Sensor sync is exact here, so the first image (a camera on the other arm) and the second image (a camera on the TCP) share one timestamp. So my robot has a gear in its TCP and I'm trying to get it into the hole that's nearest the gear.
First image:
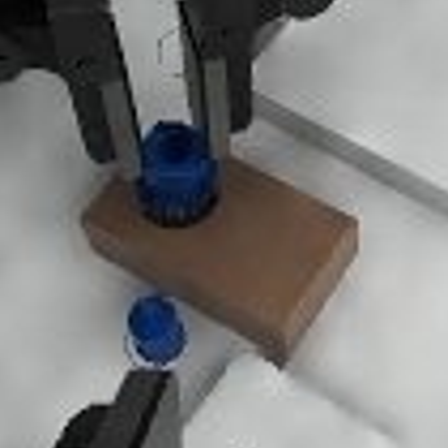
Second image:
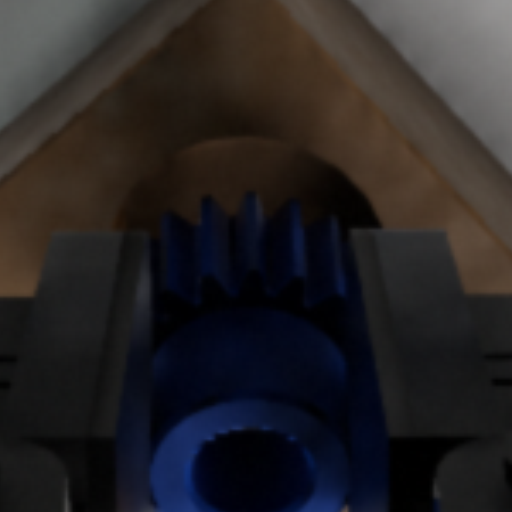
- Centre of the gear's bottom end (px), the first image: (175, 181)
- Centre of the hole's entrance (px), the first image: (177, 191)
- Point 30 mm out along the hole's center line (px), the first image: (159, 127)
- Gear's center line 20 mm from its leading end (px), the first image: (173, 148)
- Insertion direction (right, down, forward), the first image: [0.06, 0.57, 0.82]
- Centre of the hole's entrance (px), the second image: (247, 269)
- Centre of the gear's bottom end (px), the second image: (245, 306)
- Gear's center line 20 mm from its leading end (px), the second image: (250, 473)
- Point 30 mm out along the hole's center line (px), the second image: (218, 454)
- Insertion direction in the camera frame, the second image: [0.08, -0.40, 0.91]
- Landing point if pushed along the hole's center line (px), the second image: (250, 275)
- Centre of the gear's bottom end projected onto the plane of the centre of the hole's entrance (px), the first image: (178, 193)

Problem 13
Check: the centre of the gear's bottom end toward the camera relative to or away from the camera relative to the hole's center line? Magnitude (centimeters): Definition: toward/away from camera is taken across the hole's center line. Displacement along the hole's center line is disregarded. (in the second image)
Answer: 0.0 cm

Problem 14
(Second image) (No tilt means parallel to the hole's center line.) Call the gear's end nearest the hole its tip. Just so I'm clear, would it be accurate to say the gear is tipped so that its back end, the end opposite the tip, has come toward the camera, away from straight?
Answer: No

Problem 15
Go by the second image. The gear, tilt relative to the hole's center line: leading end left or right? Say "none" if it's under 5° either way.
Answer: Left

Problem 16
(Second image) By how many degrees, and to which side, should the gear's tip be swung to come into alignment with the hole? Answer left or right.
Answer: 6.3 degrees, right

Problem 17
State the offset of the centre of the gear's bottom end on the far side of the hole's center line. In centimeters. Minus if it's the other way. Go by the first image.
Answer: -0.1
